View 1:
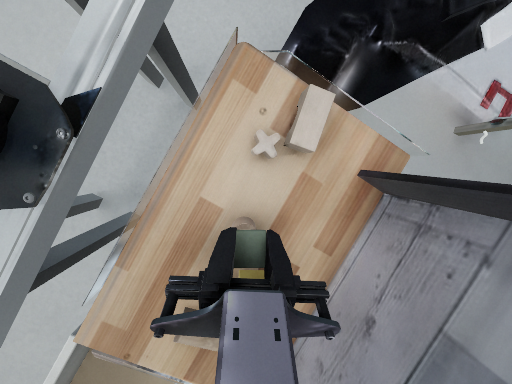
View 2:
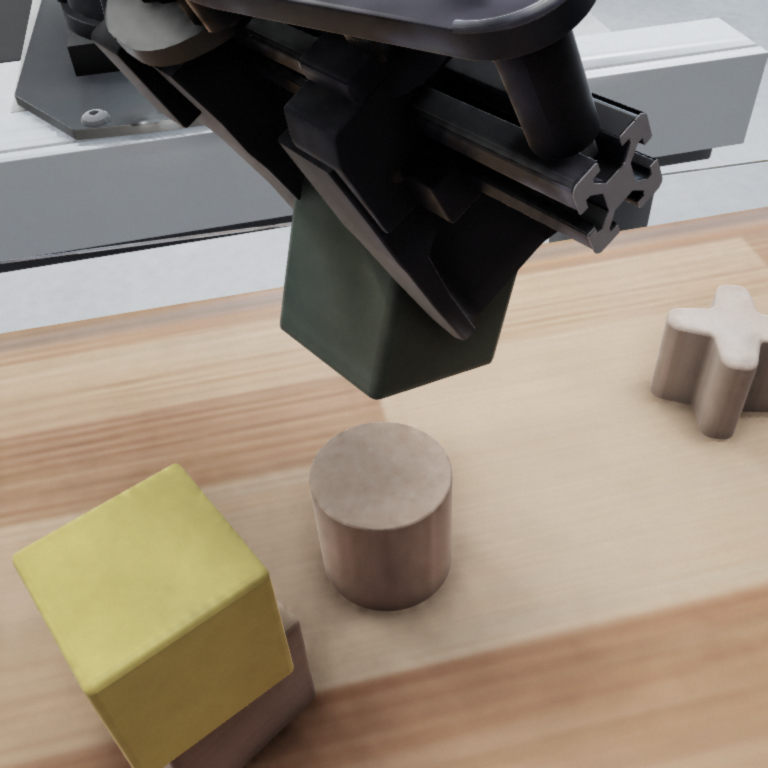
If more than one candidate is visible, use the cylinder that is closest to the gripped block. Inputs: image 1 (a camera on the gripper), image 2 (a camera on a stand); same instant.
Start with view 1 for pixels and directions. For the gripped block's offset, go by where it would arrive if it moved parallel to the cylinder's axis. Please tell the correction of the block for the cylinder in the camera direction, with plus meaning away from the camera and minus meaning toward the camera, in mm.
+3.1 mm

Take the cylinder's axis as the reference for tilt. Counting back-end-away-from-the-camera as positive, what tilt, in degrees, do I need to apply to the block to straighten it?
17 degrees

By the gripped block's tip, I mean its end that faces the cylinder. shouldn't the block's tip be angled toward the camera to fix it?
yes

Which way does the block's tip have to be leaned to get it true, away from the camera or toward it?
Toward

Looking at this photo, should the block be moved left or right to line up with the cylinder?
It should be moved left.

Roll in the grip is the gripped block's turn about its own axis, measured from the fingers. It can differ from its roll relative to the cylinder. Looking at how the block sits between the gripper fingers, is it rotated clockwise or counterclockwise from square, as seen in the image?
Counterclockwise

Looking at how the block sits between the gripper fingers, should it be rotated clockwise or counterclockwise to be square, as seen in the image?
Clockwise

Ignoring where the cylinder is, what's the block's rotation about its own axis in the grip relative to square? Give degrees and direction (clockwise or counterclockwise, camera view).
2° counterclockwise
